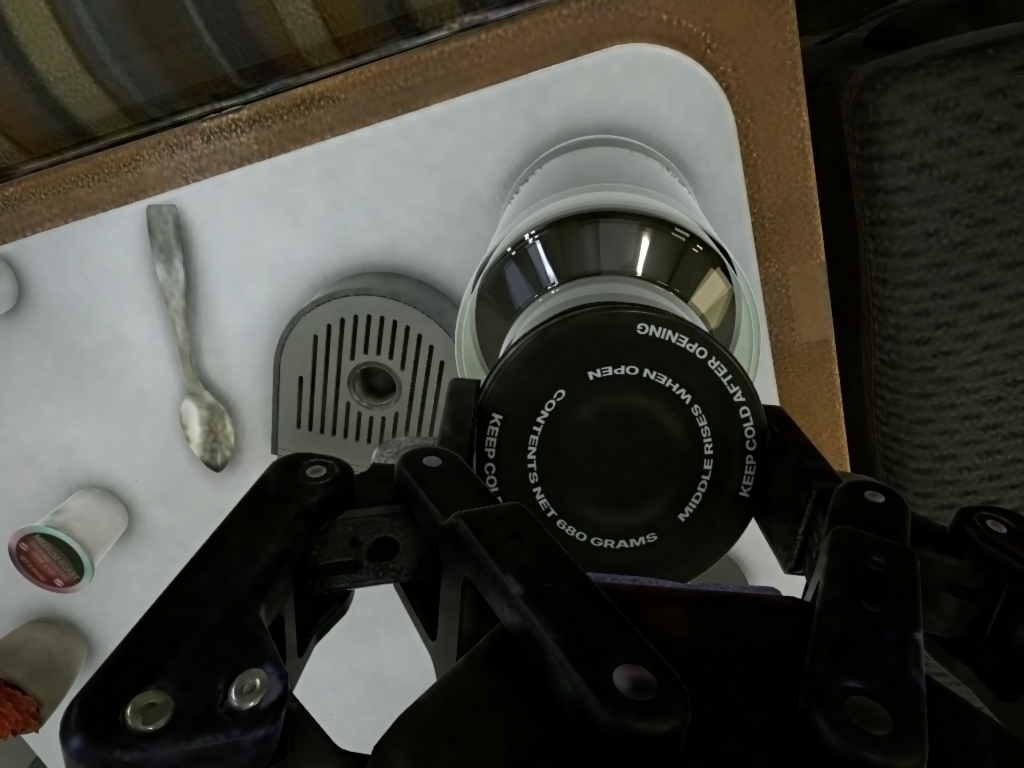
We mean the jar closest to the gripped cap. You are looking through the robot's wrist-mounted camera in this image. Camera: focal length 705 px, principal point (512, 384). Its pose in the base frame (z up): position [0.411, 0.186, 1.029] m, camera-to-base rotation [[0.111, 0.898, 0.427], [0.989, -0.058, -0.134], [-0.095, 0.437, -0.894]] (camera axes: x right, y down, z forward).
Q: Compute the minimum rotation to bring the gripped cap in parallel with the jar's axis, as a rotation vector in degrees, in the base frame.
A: [9, 18, 0]

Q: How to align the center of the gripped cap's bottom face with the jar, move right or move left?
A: left

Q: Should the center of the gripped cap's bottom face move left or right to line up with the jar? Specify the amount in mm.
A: 0.7 mm left

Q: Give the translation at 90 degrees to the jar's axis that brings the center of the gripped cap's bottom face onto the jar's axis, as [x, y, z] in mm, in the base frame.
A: [-0.4, -0.7, 0.0]

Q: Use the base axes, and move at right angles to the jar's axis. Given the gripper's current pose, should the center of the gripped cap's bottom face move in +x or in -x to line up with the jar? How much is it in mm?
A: 0.4 mm -x

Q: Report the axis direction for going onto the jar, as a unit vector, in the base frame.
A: [0.00, 0.00, -1.00]

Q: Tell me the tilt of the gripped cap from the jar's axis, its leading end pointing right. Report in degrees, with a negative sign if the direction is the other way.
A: -9.3

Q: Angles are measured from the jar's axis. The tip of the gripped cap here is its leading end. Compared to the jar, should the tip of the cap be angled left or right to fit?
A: Right.

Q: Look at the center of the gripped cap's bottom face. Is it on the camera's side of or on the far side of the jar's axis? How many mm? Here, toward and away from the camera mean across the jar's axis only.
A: 0.4 mm to the far side

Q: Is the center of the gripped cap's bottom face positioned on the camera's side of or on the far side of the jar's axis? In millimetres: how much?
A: 0.4 mm to the far side

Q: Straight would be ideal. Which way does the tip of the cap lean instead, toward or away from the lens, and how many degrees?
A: Away from the lens, 17.7°

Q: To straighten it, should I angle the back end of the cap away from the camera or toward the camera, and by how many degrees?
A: Away from the camera, 17.7 degrees

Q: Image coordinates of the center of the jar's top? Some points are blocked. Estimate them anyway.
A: (607, 404)

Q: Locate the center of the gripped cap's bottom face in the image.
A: (612, 449)

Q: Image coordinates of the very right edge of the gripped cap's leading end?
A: (757, 436)

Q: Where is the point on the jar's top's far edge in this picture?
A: (613, 501)

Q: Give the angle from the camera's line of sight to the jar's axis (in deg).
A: 27.6

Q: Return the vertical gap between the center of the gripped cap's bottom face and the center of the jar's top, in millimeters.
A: 21.5

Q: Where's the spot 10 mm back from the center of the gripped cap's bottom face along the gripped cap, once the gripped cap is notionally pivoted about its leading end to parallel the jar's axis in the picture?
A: (614, 472)

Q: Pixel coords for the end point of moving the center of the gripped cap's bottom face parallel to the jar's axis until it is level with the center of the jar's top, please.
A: (610, 405)

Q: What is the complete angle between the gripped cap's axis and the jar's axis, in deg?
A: 20.0
